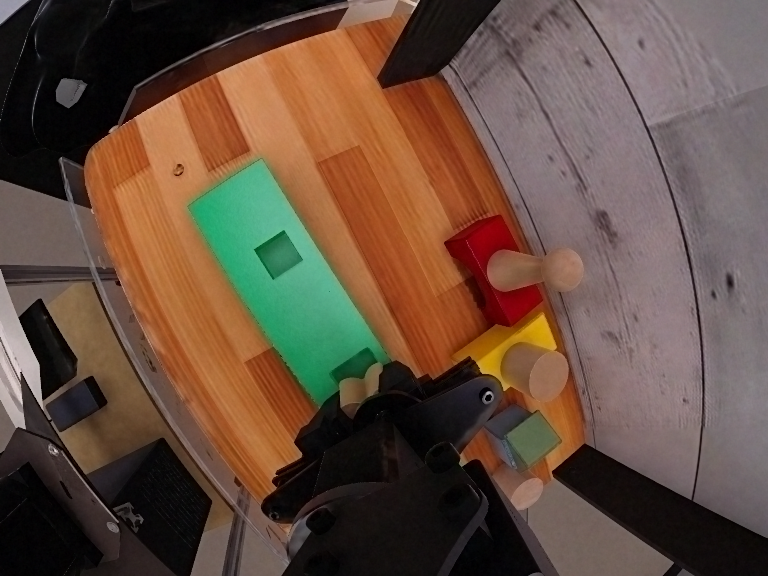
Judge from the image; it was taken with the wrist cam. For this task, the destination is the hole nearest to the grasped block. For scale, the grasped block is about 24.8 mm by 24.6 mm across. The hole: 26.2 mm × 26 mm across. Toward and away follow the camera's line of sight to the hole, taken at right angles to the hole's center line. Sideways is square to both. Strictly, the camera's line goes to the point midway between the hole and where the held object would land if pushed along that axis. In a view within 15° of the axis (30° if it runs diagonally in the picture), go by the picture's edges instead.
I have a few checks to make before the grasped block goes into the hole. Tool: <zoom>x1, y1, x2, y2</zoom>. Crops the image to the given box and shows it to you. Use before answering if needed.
<zoom>320, 300, 440, 420</zoom>
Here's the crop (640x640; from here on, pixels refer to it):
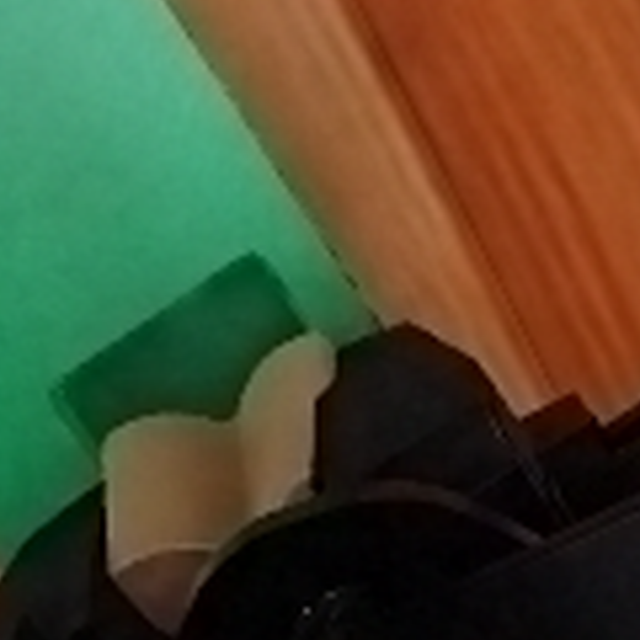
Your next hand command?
Tilt the grasped block's rear end 9.8° right and 6.6° closer to the camera, pivoting on its leading end. Turn it 3.9° counterclockwise, as seen from its rear end. Move the grasped block 1 mm left and 6 mm closer to the camera. Then push it straight in.
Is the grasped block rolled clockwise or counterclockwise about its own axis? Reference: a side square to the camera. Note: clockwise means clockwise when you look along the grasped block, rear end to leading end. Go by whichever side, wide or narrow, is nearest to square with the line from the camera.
Counterclockwise
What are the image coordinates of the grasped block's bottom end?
[266, 476]
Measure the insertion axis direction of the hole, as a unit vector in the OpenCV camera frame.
[-0.23, -0.04, 0.97]
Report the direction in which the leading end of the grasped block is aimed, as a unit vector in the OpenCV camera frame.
[-0.14, -0.22, 0.97]
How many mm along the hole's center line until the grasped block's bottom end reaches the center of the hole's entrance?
5 mm
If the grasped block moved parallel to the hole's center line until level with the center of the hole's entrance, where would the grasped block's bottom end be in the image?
[256, 461]
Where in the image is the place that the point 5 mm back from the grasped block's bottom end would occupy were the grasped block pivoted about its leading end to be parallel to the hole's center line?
[276, 492]
